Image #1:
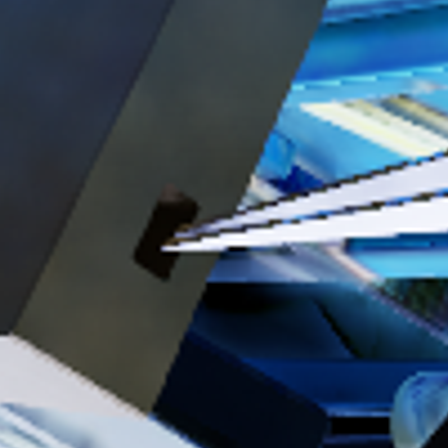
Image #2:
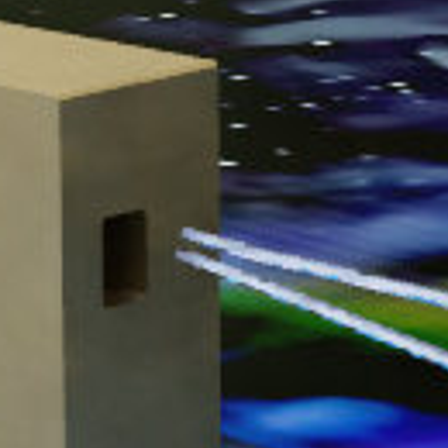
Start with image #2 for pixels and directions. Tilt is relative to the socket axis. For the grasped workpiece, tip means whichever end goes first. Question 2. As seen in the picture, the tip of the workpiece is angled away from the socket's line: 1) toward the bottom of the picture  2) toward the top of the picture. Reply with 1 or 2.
2
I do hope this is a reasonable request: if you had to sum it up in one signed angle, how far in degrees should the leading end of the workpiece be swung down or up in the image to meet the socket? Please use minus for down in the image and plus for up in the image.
-4°
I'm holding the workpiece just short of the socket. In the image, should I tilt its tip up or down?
Down
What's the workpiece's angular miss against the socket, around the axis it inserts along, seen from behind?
21 degrees clockwise
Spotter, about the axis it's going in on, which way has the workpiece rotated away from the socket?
Clockwise
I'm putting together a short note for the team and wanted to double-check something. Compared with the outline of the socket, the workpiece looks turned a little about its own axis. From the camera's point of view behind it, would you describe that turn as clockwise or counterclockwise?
Clockwise
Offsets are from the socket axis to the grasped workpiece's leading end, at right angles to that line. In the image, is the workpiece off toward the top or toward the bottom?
Top
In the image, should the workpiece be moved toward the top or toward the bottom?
Bottom
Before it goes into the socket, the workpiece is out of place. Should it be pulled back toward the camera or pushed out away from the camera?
Pulled back
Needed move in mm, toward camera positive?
1 mm
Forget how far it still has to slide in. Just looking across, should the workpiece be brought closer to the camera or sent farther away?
closer
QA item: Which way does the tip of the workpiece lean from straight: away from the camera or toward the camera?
The tip leans 7° toward the camera.
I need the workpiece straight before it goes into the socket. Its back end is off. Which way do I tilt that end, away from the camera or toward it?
Toward the camera.
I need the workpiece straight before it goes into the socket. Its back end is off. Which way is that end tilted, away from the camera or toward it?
Away from the camera.
